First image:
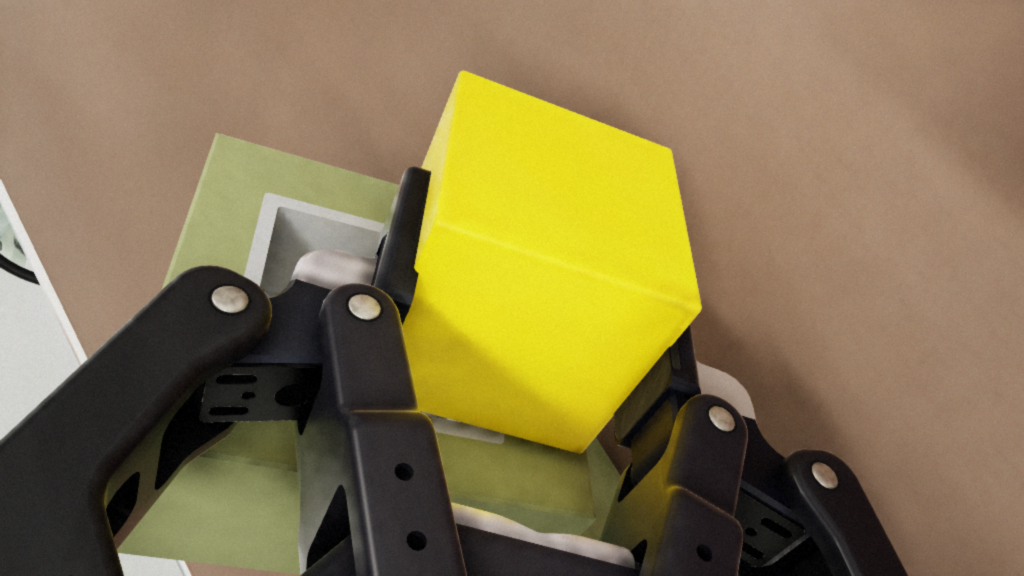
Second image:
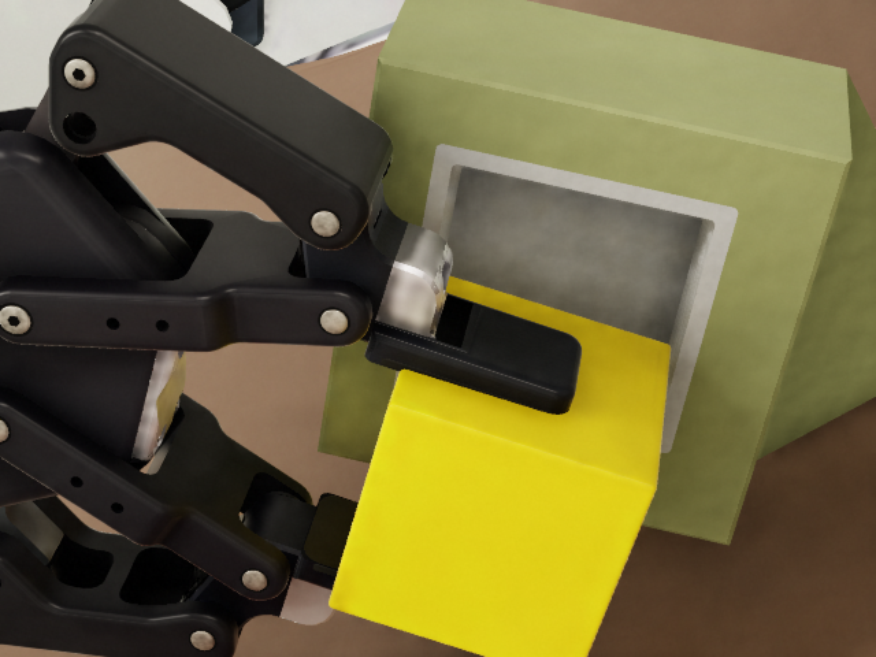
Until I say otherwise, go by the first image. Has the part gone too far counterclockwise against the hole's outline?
No
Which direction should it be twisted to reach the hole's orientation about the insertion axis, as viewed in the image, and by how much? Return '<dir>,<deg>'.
counterclockwise,6
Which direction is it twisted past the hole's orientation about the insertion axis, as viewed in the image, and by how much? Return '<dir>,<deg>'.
clockwise,6
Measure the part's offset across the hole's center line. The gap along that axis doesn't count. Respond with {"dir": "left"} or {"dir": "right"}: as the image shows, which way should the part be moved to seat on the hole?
{"dir": "left"}
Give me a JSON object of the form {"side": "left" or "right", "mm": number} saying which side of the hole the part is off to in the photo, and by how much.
{"side": "right", "mm": 24}
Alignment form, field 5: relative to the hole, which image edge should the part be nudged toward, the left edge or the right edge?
Left edge
